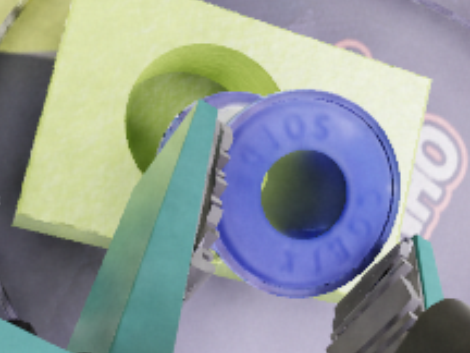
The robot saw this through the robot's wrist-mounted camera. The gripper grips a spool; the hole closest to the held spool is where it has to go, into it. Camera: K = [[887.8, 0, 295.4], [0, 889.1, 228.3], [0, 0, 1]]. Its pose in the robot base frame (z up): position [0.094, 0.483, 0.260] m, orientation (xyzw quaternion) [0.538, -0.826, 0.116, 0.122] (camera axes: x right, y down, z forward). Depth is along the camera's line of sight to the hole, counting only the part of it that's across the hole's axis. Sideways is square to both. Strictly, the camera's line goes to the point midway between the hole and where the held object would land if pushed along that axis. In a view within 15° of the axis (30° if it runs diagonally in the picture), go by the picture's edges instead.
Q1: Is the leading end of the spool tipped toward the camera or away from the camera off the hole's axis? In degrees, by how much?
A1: 7° away

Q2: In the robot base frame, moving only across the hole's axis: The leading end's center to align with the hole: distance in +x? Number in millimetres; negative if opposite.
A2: +13

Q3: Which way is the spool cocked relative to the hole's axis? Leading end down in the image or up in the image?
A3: Up

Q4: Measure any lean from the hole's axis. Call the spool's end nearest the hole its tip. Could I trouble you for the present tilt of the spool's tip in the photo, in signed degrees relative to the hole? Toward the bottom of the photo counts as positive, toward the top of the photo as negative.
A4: -10°

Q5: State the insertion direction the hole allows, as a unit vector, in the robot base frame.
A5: [0.00, 0.00, -1.00]

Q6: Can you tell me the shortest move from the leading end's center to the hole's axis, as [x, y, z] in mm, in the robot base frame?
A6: [13.2, -1.4, 0.0]

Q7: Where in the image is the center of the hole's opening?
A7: (210,125)

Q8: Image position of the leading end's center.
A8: (234,171)

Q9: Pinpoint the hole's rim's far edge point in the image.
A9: (278,86)

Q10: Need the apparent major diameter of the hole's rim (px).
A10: 170

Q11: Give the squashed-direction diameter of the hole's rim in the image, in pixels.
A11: 161

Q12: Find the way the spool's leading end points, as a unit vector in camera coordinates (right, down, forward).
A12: [-0.31, -0.15, 0.94]

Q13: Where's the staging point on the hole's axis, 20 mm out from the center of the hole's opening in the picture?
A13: (230,111)

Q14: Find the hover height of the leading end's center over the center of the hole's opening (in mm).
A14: 9

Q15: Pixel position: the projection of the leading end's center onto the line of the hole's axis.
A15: (218,119)

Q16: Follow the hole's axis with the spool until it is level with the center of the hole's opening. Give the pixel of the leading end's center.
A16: (225,176)
